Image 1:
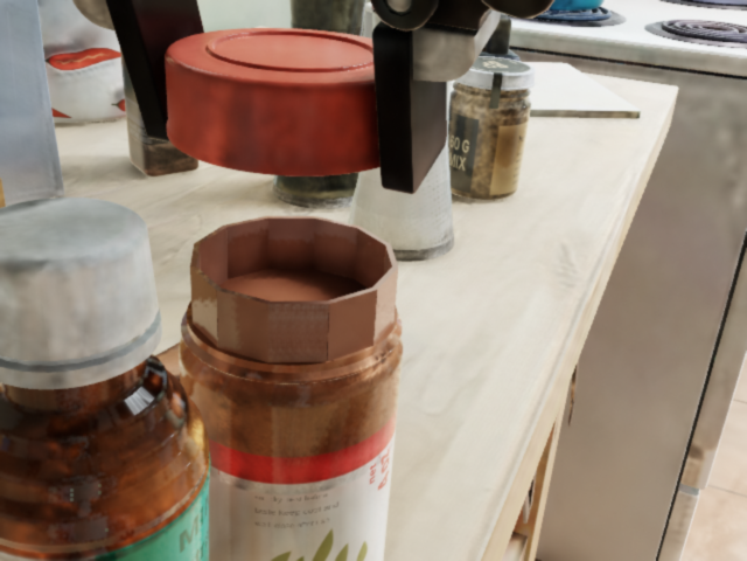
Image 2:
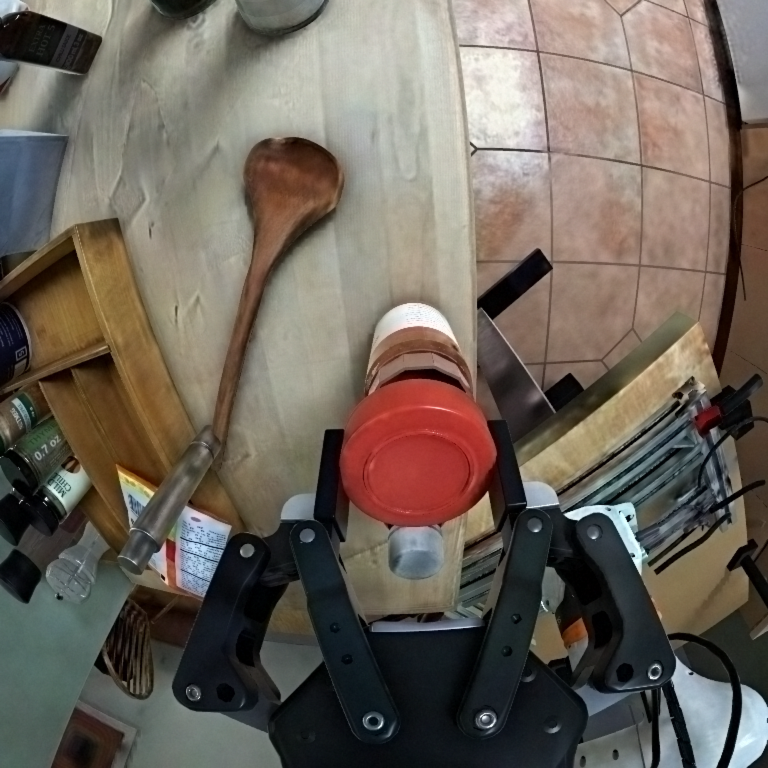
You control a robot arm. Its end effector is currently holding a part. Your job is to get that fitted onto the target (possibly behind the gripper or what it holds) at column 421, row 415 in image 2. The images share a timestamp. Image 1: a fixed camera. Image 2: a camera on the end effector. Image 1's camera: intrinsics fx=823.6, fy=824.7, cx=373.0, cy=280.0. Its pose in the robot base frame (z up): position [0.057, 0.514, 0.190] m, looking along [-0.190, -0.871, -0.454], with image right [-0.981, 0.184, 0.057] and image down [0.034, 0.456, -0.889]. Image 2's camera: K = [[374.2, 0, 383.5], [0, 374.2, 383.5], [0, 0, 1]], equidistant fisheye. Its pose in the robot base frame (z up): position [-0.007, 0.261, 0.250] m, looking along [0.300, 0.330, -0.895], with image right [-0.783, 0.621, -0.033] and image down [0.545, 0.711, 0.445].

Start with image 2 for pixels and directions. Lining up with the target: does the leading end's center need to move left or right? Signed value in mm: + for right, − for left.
3
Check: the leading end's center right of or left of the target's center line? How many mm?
3 mm left
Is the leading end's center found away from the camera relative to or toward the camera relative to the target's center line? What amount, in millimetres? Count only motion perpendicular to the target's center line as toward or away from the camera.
4 mm toward
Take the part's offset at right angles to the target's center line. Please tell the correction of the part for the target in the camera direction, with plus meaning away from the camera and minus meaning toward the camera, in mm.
+4 mm
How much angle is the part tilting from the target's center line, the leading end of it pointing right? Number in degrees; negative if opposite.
-1
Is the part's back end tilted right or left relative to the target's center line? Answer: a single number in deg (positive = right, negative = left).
1
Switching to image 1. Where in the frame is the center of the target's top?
(295, 254)
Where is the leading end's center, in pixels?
(292, 134)
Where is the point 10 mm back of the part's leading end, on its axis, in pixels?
(293, 90)
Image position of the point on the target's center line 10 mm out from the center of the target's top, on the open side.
(296, 216)
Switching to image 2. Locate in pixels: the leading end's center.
(416, 444)
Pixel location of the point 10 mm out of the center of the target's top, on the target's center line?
(422, 427)
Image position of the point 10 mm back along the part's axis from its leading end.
(417, 460)
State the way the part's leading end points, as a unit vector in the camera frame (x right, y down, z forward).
[0.02, -0.45, 0.89]
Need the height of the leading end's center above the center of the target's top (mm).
28
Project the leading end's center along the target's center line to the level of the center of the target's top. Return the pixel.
(413, 407)
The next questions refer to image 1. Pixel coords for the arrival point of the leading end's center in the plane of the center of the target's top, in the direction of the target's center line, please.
(291, 245)
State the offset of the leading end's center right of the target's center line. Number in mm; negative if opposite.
-1
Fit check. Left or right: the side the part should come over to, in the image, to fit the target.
Right
